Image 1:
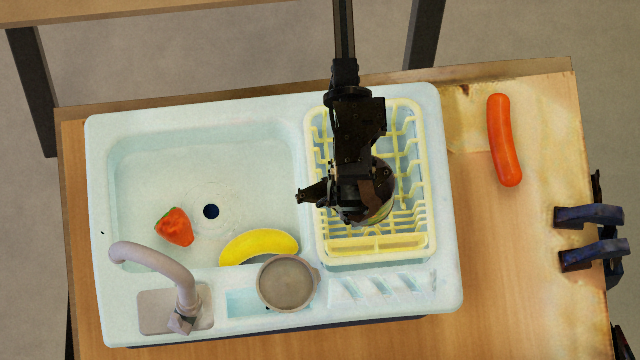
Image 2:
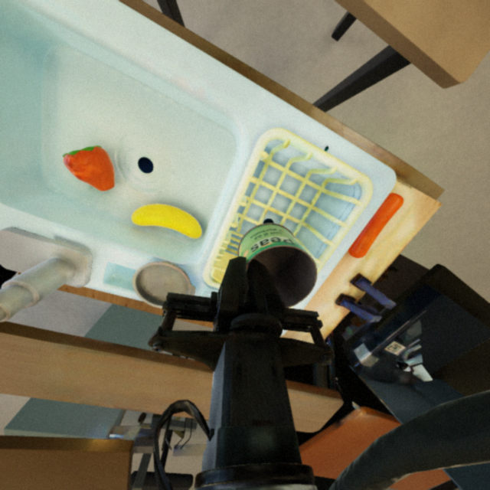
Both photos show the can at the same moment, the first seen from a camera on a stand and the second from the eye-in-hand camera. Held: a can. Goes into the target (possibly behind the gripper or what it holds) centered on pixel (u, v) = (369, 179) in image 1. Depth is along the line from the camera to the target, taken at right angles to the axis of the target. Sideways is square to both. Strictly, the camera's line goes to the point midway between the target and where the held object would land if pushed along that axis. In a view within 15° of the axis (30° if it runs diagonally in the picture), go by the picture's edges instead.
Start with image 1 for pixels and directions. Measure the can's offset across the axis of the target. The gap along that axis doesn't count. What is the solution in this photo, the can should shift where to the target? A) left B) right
B
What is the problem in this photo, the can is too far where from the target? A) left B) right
A
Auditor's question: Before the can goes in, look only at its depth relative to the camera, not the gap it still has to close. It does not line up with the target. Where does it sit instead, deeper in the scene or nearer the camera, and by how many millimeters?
Nearer the camera, 21 mm
